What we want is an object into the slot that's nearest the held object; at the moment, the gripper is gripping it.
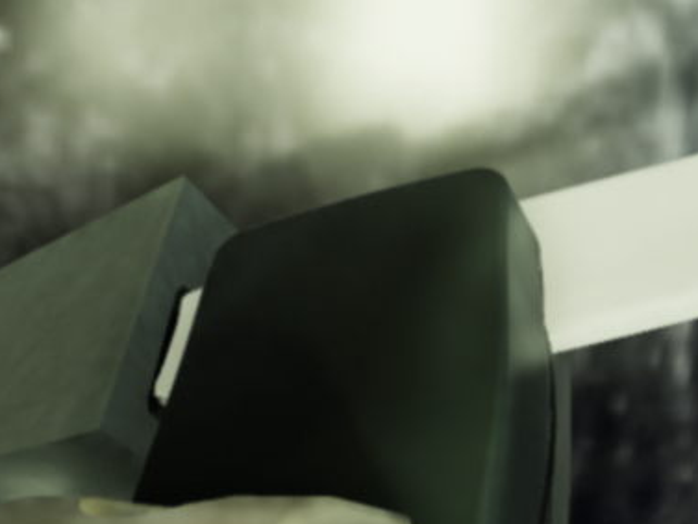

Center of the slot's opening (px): [180, 356]
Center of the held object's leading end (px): [180, 352]
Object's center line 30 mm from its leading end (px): [568, 273]
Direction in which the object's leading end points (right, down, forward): [-0.85, 0.25, 0.46]
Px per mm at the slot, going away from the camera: 7.5
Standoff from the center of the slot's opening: 5.4 mm
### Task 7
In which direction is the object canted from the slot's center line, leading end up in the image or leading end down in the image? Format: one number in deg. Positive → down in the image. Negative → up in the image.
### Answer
-7
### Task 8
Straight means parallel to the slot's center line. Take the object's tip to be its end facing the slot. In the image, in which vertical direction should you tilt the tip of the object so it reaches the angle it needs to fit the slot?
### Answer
Down
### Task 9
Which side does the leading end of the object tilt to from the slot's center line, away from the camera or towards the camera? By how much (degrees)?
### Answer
Towards, 3 deg
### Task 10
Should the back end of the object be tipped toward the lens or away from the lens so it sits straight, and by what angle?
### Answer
Toward the lens, 3°
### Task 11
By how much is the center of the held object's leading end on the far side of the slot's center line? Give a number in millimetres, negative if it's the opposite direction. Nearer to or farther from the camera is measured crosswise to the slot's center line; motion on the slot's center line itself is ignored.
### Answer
-6.2
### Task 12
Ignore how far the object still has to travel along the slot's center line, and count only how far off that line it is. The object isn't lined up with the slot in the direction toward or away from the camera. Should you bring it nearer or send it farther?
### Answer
Farther
